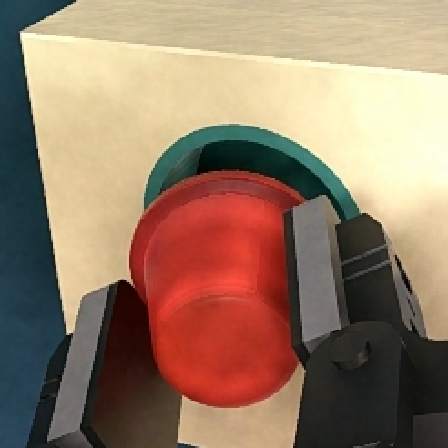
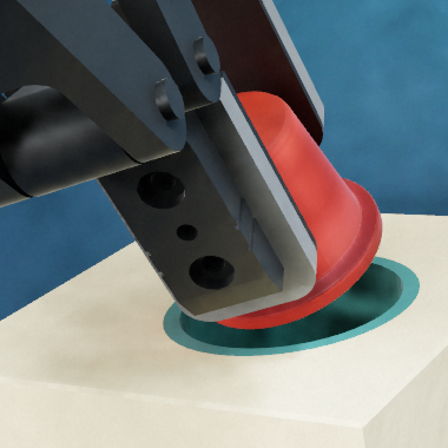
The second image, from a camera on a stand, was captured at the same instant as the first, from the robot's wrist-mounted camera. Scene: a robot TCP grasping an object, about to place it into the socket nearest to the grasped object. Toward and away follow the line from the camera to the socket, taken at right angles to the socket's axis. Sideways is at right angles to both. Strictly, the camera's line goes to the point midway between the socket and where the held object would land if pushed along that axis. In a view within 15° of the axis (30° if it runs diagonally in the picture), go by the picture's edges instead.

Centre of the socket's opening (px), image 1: (252, 240)
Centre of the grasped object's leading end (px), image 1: (231, 259)
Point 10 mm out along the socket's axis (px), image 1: (227, 268)
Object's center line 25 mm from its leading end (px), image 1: (226, 348)
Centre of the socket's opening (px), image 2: (291, 300)
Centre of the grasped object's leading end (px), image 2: (286, 254)
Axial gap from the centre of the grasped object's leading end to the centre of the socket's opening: 0.0082 m
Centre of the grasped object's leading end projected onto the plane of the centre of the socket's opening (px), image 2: (294, 300)
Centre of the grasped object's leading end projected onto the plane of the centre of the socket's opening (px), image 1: (251, 237)
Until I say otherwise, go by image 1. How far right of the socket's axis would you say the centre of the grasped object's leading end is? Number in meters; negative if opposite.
-0.0005
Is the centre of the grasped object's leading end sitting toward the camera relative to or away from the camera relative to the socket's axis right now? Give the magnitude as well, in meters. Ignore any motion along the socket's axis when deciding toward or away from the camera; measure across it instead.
Toward, 0.0004 m
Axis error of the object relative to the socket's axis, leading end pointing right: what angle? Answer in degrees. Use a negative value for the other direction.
-19
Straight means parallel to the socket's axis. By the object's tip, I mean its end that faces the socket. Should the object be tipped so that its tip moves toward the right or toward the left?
Its tip should move toward the right.
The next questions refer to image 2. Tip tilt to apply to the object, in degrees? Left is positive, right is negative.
+15°
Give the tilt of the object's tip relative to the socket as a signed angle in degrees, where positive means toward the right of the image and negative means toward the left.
+15°
